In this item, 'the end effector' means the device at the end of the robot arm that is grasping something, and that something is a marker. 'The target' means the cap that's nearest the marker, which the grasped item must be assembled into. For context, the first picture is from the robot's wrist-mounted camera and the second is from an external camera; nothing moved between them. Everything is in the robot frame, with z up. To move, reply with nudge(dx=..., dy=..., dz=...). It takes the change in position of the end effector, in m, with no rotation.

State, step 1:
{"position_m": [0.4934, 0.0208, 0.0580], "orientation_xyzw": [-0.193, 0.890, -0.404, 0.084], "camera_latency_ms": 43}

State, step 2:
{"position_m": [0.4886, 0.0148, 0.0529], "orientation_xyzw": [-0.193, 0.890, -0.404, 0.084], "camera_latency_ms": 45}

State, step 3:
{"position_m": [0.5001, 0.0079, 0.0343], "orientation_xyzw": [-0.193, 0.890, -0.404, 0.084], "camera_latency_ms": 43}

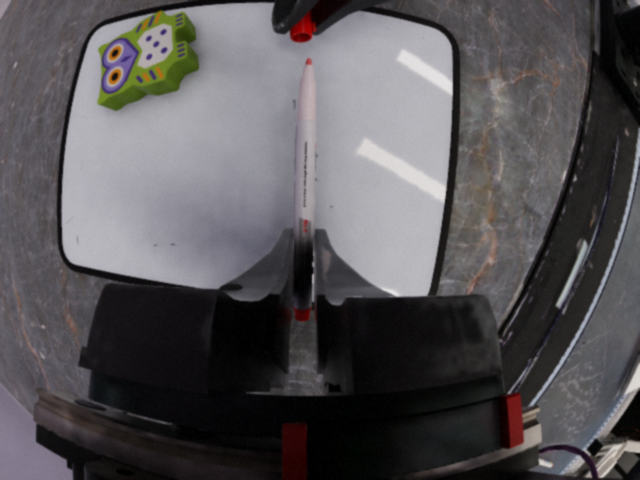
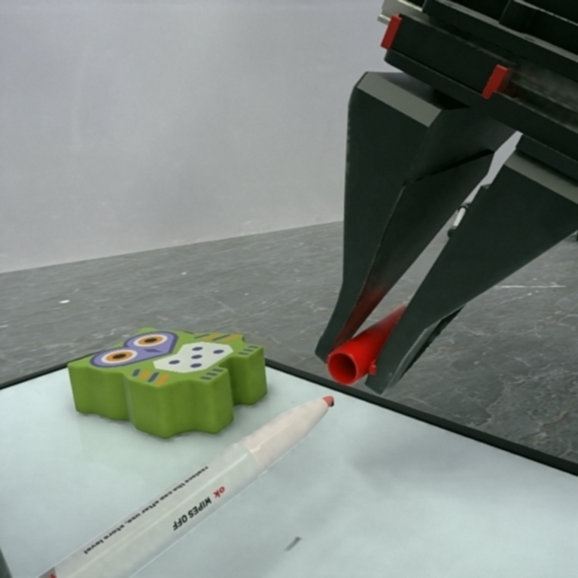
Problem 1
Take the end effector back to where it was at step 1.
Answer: nudge(dx=-0.0067, dy=0.0129, dz=0.0237)
